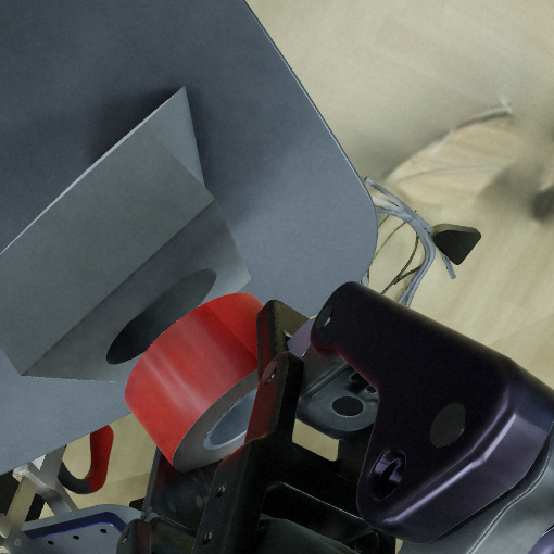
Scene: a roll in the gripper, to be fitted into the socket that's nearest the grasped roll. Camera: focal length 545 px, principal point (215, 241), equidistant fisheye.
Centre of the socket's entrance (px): (163, 318)
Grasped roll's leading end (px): (196, 356)
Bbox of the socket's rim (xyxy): [106, 268, 216, 364]
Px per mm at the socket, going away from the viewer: 0.7
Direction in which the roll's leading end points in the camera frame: [-0.60, -0.59, 0.53]
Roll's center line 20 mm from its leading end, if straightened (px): (239, 405)
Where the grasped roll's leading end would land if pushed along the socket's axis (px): (145, 298)
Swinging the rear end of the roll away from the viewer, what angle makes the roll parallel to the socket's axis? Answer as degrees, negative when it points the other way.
15
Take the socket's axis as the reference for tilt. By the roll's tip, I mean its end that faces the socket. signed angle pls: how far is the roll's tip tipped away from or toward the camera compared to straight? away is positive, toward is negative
+15°
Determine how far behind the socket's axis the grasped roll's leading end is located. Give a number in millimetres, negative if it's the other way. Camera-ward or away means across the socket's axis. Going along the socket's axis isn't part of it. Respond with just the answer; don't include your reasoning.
-32.7
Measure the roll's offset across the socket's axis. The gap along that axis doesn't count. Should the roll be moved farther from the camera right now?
Yes
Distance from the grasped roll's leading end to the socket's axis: 32.7 mm
